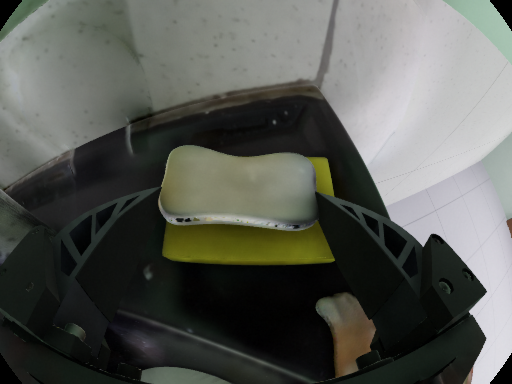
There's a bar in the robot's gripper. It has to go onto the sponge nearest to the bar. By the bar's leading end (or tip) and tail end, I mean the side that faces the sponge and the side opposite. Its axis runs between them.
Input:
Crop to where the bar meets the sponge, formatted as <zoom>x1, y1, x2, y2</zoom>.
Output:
<zoom>90, 0, 400, 310</zoom>
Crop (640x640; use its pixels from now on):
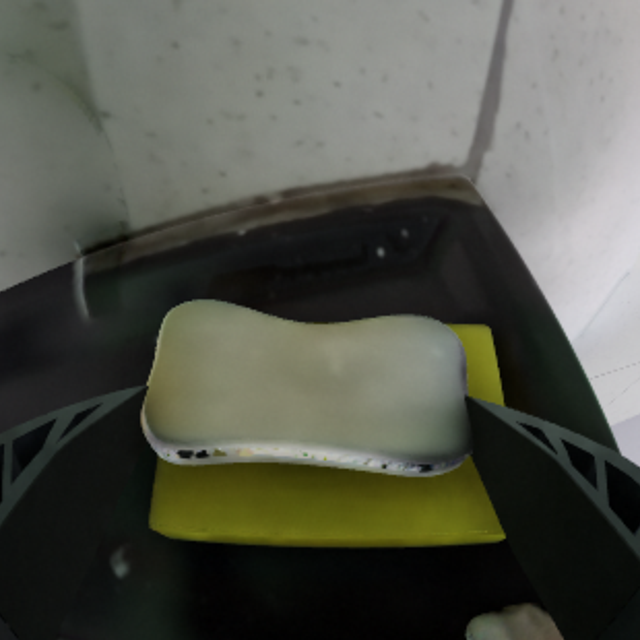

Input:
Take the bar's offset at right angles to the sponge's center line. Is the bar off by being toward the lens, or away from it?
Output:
Away from the lens, 3.2 mm.

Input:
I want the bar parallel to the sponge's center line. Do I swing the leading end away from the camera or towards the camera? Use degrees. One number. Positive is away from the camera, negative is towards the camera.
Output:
4

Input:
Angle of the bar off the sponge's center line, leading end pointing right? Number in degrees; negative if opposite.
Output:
-6

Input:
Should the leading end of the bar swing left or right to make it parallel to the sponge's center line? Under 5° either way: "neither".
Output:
Right

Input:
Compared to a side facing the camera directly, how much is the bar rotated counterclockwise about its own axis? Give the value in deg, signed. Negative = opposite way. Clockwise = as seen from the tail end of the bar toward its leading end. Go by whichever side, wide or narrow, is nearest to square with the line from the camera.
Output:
4
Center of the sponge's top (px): (334, 419)
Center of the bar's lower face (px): (313, 397)
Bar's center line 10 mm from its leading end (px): (315, 378)
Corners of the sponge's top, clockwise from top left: (181, 321), (490, 323), (523, 534), (145, 531)
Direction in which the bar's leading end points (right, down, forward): [-0.11, 0.50, 0.86]
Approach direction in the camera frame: [-0.01, 0.43, 0.90]
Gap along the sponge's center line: 8.9 mm
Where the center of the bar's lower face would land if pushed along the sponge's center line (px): (314, 410)
